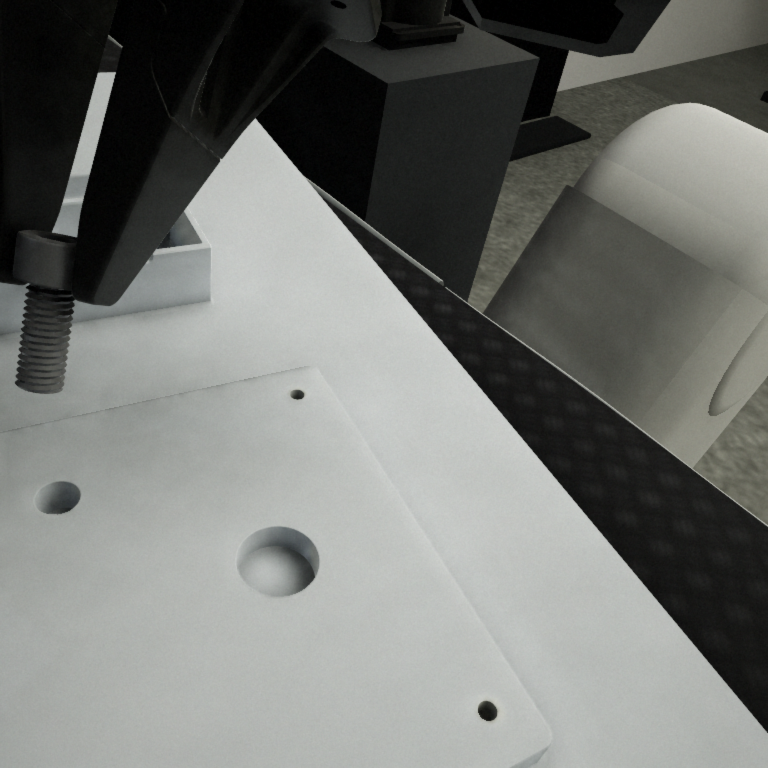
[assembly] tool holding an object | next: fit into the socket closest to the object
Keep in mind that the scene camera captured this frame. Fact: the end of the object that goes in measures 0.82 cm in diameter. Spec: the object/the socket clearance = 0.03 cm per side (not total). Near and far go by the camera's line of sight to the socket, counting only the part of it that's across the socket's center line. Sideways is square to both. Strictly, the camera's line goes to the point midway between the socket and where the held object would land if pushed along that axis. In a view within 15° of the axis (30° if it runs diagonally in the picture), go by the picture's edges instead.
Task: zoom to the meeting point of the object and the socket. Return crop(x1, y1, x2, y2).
crop(0, 150, 430, 580)
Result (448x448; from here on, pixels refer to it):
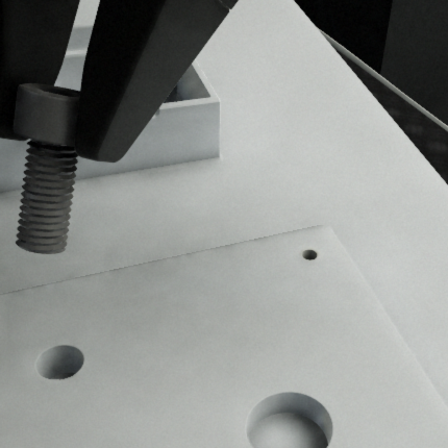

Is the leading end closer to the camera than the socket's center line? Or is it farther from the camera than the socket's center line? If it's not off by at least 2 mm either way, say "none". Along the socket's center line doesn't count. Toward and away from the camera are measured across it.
none

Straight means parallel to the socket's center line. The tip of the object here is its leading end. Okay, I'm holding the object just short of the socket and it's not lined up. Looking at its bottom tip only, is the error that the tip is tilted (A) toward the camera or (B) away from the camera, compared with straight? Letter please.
A

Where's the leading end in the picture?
[41, 247]

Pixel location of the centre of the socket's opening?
[59, 361]

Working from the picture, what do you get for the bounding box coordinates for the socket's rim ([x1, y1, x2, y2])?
[36, 344, 83, 379]

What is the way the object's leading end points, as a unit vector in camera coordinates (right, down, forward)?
[-0.23, 0.94, 0.24]

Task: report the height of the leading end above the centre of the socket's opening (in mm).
31.7

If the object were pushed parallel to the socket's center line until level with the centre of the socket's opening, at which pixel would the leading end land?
[63, 359]

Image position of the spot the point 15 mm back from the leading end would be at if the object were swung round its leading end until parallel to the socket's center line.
[27, 180]

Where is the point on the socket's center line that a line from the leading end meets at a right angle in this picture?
[36, 249]
